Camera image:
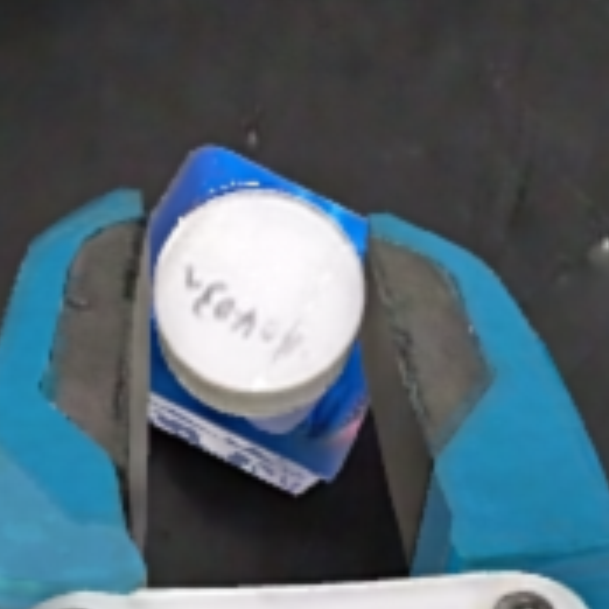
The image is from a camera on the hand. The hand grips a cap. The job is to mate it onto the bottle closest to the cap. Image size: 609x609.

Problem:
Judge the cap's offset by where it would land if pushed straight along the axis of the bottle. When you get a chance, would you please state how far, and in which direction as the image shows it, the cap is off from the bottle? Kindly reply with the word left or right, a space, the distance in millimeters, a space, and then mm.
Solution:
right 2 mm
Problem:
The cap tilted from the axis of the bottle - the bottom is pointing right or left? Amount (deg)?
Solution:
0°
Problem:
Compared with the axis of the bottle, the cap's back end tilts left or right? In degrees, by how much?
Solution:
0°
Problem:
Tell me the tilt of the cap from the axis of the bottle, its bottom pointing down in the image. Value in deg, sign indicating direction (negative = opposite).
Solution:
+1
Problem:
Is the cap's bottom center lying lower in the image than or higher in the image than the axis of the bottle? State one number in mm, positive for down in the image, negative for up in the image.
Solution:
+15
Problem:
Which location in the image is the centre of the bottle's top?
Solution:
x=248, y=252
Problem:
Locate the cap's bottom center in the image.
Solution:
x=257, y=318
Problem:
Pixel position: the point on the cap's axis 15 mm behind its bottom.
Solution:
x=257, y=300
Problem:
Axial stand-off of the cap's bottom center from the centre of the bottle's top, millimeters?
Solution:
Can't tell exactly at this size: roughly 0 to 15 mm. A closer look would help.
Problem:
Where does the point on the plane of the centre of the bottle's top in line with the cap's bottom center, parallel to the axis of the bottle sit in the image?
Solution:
x=256, y=323
